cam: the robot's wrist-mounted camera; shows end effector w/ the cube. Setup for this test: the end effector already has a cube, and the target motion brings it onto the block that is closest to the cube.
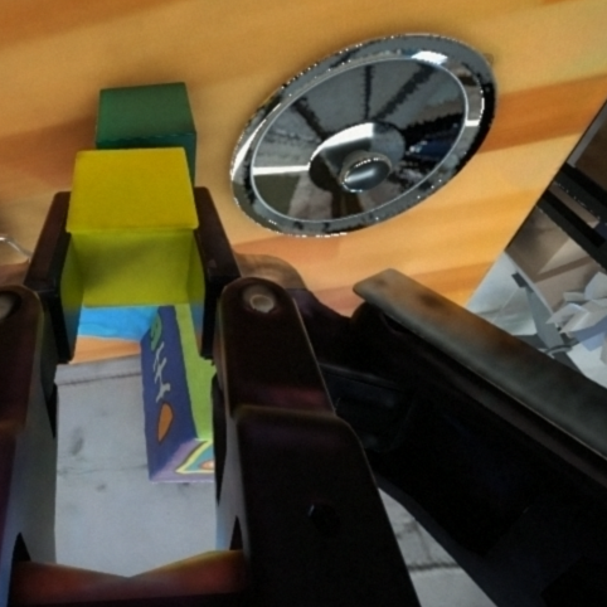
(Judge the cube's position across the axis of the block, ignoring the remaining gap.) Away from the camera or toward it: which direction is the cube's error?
Toward the camera.
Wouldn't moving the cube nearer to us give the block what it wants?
No
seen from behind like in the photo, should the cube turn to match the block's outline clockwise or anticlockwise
anticlockwise
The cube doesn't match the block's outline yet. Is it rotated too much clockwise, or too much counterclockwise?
It's rotated too much clockwise.
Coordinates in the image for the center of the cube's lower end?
(132, 190)
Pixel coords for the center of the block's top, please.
(148, 175)
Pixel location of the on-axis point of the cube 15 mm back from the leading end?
(133, 229)
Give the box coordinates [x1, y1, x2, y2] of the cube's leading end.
[76, 146, 184, 227]
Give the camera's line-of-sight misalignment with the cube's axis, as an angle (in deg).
43
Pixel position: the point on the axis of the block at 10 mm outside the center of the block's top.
(150, 198)
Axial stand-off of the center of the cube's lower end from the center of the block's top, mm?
7 mm
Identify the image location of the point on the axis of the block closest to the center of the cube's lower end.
(149, 191)
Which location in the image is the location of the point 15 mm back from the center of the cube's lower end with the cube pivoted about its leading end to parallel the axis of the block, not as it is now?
(134, 230)
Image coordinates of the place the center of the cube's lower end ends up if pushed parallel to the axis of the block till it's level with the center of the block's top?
(132, 174)
